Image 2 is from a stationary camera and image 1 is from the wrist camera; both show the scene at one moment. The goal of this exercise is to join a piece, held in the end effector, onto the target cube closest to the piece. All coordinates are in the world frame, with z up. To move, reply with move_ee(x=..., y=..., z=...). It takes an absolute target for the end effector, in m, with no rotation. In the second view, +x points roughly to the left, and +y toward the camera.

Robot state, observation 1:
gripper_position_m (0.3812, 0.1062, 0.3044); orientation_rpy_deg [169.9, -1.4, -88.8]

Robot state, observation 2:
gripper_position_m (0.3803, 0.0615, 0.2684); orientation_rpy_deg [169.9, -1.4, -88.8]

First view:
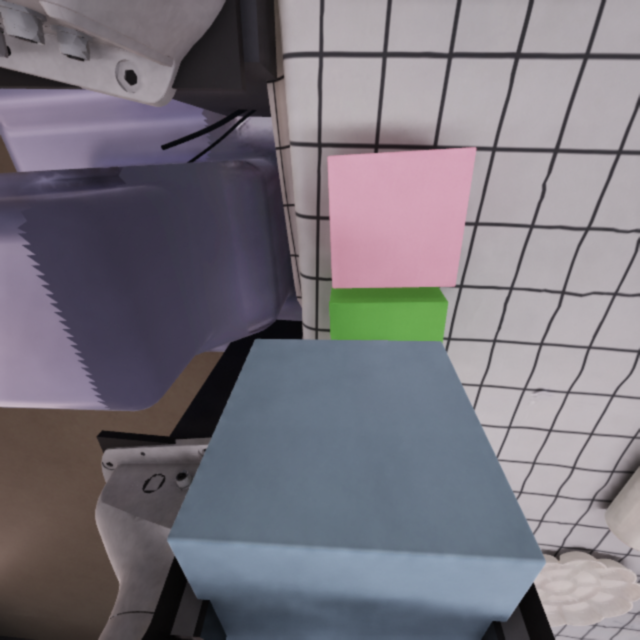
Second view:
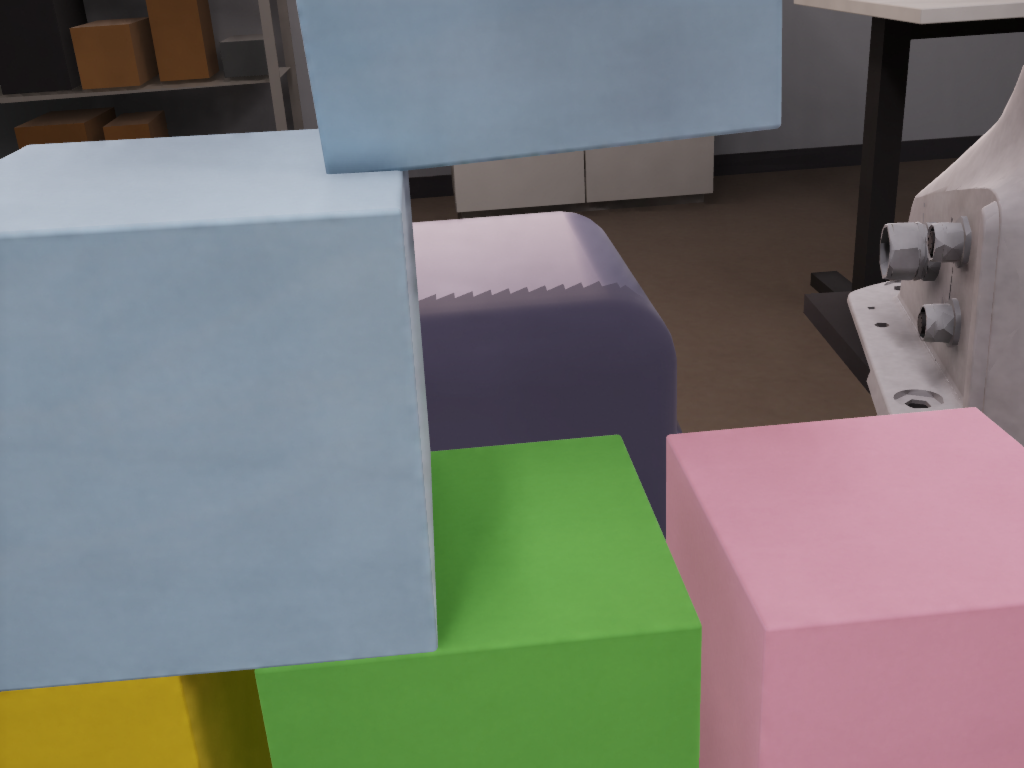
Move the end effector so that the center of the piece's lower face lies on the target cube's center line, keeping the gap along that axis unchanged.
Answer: move_ee(x=0.3831, y=0.0857, z=0.2684)
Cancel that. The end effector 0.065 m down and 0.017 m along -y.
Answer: move_ee(x=0.3803, y=0.0445, z=0.2034)
